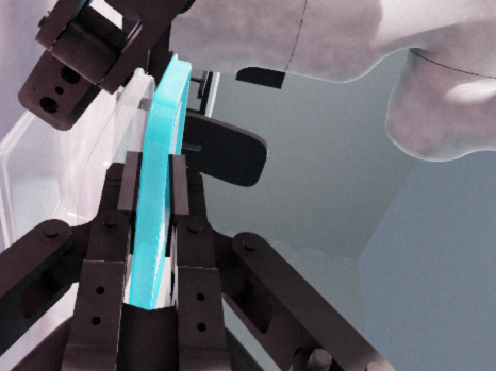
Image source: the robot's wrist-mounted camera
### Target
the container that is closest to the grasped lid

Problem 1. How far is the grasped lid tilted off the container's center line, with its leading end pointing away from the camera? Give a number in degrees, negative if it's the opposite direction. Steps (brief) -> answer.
If it were straight, the grasped lid would be seen about 84° from end-on
It's seen about 85° from end-on
Its back end leans 85 - 84 = 1° further from the camera, so its leading end points nearer to the camera
=> -1

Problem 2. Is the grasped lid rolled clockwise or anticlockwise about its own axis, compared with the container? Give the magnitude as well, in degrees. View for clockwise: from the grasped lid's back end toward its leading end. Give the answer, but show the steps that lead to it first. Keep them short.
Across its leading end, its midline runs from (140, 297) to (165, 71)
Matched to the container, that would run from (146, 273) to (159, 88)
So it's rolled about 16° clockwise
=> clockwise, 16°

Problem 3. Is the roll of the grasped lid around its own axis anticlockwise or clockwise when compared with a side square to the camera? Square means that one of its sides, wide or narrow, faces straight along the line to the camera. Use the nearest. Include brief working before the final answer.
Across its leading end, its midline runs from (140, 297) to (165, 71)
Square to the camera, that would run from (130, 332) to (171, 72)
So it's rolled about 31° anticlockwise
=> anticlockwise

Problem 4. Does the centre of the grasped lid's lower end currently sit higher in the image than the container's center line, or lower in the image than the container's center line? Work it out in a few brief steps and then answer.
Leading end at (151, 196), container at (125, 206)
Gap along the axis ≈ 13.8 mm
Pushed straight on, it lands at (128, 190)
Its miss has a component of 15.6 px toward the top of the picture
Scale that way ≈ 1.79 px/mm
Offset = 15.6 / 1.79 = 8.7 mm
=> higher
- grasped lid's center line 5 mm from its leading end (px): (160, 197)
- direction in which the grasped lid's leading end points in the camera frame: [-0.99, -0.14, 0.09]
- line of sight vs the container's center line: 81°
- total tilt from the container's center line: 5°
